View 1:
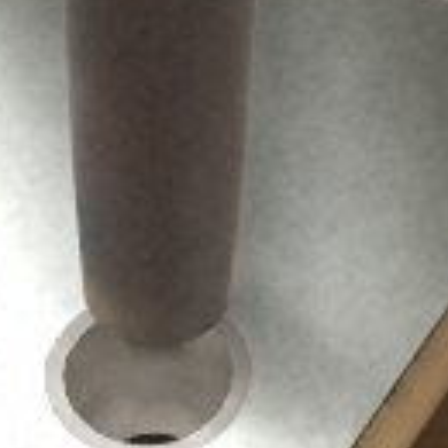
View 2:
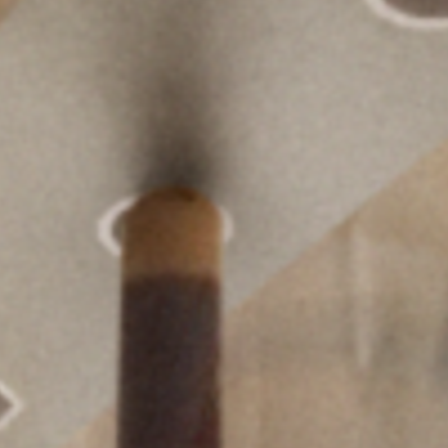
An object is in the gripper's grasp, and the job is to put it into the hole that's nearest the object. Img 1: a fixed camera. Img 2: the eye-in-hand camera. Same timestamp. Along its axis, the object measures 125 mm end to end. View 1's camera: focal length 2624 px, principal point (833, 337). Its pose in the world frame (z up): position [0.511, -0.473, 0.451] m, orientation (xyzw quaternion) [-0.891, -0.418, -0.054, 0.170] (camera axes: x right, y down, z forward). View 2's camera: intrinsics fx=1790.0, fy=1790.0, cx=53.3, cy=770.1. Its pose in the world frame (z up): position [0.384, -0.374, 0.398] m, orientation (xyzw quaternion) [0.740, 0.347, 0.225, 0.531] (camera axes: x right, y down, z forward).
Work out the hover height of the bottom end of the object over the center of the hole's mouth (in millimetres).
1.2
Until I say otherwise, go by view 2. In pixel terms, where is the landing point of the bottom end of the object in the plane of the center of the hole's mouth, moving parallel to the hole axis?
(172, 195)
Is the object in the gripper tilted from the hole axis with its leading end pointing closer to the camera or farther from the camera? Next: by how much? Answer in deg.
3.1° farther
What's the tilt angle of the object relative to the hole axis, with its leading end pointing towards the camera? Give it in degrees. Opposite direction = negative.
-3.1
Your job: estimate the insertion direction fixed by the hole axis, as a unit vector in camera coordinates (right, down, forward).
[0.04, -0.94, 0.33]
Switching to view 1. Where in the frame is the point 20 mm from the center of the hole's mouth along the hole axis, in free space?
(145, 271)
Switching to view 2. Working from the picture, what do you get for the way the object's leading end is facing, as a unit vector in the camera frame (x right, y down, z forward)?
[0.04, -0.92, 0.39]
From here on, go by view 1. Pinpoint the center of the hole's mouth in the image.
(148, 373)
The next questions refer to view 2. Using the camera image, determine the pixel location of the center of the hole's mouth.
(165, 228)
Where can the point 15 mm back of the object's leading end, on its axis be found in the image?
(169, 365)
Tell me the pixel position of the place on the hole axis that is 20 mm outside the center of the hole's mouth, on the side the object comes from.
(161, 443)
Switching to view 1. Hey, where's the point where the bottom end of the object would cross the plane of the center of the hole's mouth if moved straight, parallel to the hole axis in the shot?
(159, 298)
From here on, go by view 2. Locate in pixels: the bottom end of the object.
(172, 208)
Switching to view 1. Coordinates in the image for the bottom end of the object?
(159, 292)
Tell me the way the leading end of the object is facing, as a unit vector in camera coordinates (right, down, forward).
[-0.24, 0.31, 0.92]
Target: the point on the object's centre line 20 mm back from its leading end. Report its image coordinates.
(158, 157)
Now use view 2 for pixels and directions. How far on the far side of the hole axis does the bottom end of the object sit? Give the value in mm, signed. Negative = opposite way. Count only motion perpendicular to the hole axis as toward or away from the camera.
-4.3
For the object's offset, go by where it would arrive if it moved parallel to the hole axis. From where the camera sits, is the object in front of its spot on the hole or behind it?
in front
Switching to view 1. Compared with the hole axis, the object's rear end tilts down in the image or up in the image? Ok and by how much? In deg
3.1° up
